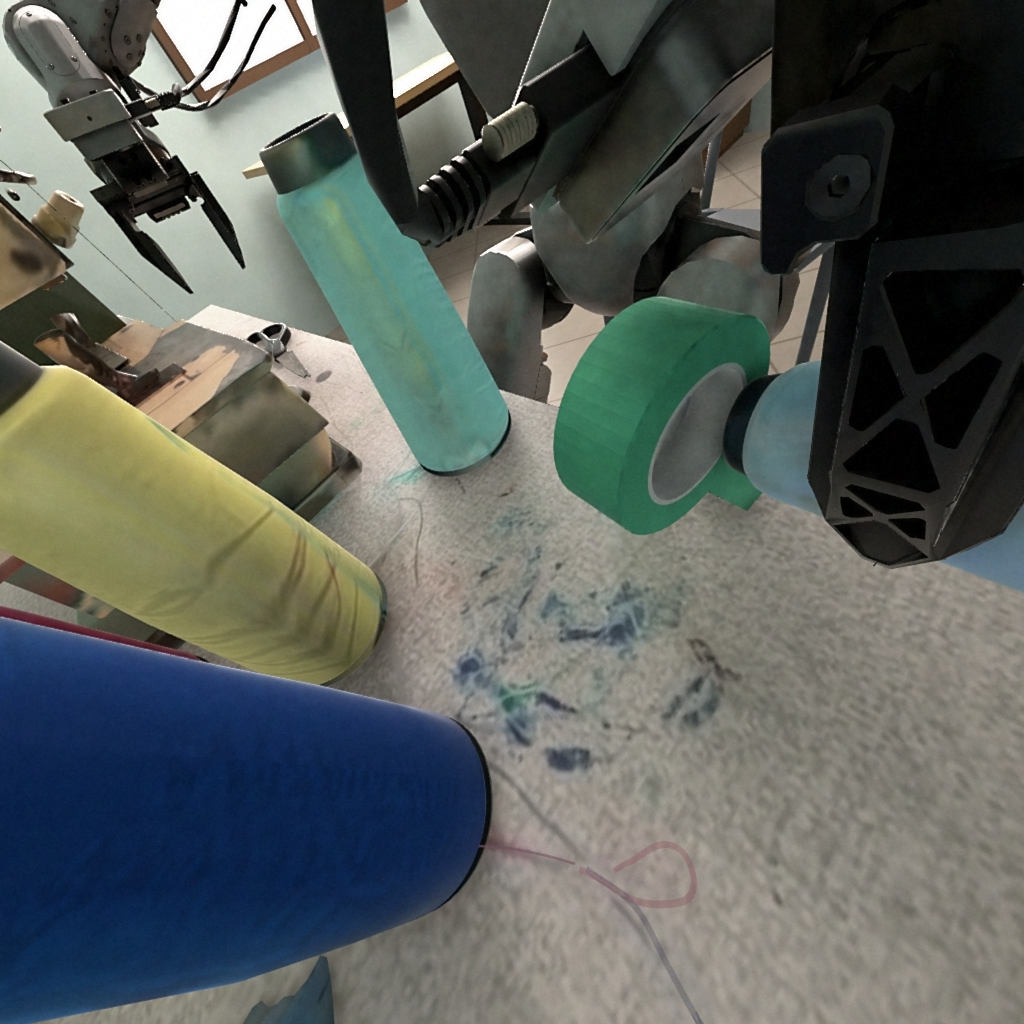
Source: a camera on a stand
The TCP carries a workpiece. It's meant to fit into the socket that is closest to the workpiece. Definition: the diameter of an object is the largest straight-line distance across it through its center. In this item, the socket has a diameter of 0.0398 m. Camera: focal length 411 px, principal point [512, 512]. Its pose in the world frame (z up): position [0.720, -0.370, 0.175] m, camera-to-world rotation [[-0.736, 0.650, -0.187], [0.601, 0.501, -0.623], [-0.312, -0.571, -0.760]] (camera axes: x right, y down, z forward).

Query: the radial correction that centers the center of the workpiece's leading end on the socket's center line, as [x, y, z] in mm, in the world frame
[19.7, 0.0, 8.8]
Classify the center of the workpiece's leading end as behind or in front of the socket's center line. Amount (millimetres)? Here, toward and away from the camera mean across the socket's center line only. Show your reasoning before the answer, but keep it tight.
Leading end at [747, 423], socket at [698, 439]
Gap along the axis ≈ 2.8 mm
Pushed straight in, it lands at [738, 420]
Its miss has a component of 25.5 px away from the viewer
Scale that way ≈ 1.31 px/mm
Offset = 25.5 / 1.31 = 19.5 mm
Answer: 19.5 mm behind
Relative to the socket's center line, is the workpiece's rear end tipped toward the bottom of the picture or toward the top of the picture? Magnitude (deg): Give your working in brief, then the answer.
Leading end at [747, 423]
10 mm back along its center line: [781, 429]
If it were straight, that would be at [780, 436]
The difference has a component of 6.7 px toward the top of the picture
At about 3.78 px/mm, that's 6.7 / 3.78 = 1.8 mm
Its rear end leans asin(1.8 / 10) = 10° that way, so its leading end points toward the bottom of the picture
Answer: 10° up
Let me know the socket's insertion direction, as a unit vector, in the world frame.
[0.00, -1.00, 0.00]
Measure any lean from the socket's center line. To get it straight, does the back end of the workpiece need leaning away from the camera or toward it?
Away from the camera
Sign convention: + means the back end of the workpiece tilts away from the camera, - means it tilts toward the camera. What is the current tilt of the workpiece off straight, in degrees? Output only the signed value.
-7
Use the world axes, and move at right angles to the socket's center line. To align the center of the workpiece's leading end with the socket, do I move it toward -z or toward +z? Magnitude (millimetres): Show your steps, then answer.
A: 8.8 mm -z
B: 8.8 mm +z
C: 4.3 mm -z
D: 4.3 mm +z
Move toward the bottom of the picture ≈ 9.2 mm, along [0.76, 0.00, -0.65]
Move away from the viewer ≈ -19.5 mm, along [-0.65, 0.00, -0.76]
z: 9.2 × -0.65 + -19.5 × -0.76 = 8.8 mm
Answer: B
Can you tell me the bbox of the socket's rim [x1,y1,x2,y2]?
[652, 369, 742, 500]
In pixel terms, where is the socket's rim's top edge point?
[736, 371]
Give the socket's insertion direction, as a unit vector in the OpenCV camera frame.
[-0.60, -0.50, 0.62]
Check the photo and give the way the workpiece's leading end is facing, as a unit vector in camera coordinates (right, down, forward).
[-0.57, -0.33, 0.75]
